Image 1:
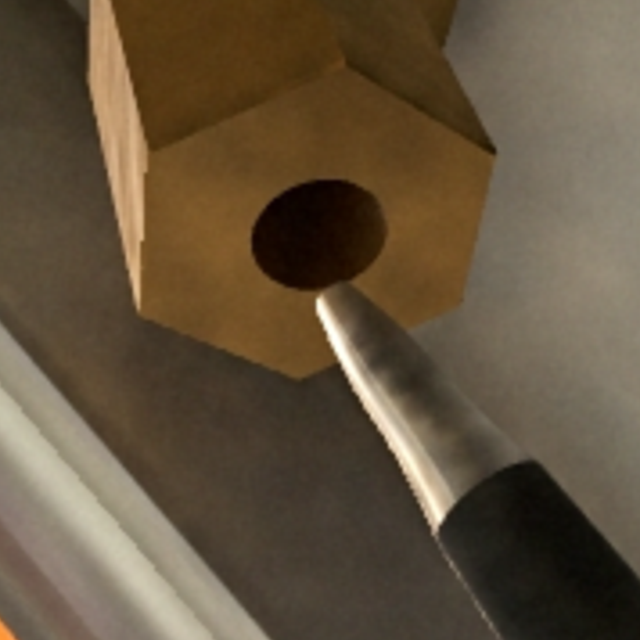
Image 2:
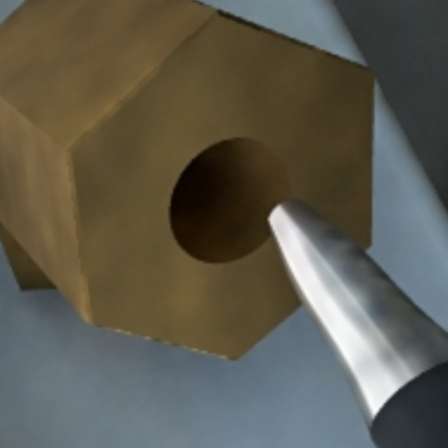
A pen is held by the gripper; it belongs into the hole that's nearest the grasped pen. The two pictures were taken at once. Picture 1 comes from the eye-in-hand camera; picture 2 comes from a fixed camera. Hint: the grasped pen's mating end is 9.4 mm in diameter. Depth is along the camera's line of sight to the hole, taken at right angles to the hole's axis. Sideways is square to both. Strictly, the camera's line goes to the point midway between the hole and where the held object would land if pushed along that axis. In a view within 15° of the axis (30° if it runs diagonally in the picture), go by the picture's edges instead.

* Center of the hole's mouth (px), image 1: (320,236)
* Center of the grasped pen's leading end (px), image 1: (332,294)
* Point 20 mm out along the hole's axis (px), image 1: (374,384)
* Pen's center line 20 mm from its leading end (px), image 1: (464,469)
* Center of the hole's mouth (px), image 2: (229,202)
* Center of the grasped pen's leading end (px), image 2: (284,213)
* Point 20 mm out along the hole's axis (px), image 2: (333,274)
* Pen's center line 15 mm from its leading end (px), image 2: (372,328)
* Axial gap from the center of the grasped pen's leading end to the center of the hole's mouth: 10.3 mm
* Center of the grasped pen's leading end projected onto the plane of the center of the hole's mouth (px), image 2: (234,180)
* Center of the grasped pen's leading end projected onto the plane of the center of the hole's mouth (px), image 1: (306,222)
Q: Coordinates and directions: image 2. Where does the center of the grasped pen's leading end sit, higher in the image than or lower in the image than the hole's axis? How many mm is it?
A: Higher, 1.9 mm
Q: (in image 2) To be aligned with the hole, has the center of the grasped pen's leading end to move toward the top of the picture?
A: No
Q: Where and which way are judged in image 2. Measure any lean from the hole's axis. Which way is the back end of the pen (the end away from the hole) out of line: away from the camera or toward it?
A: Away from the camera
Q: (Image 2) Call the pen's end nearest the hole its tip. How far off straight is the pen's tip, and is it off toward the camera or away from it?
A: 17°, toward the camera
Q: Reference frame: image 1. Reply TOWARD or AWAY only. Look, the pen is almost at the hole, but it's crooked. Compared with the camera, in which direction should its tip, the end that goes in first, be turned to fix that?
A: AWAY
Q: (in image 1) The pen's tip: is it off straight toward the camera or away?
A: Toward, by 16°.
